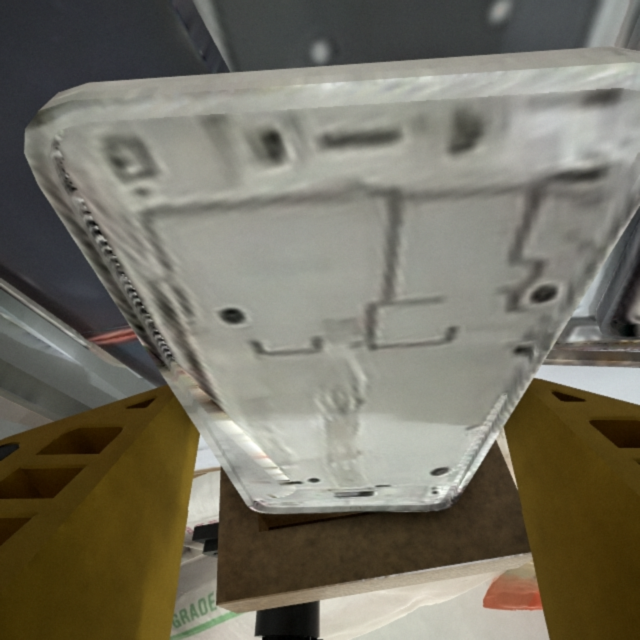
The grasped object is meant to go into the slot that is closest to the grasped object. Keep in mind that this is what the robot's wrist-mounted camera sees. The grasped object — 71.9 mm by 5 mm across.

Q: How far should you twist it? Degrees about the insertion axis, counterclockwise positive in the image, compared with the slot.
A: +7
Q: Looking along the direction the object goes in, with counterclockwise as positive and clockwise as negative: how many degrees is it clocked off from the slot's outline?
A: -7°
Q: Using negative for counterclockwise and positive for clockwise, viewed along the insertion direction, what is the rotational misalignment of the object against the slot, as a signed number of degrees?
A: +7°
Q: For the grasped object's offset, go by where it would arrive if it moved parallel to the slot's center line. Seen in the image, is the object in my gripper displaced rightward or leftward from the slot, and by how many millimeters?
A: Leftward, 2.6 mm
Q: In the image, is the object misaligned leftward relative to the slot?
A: Yes
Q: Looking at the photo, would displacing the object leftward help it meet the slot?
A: No
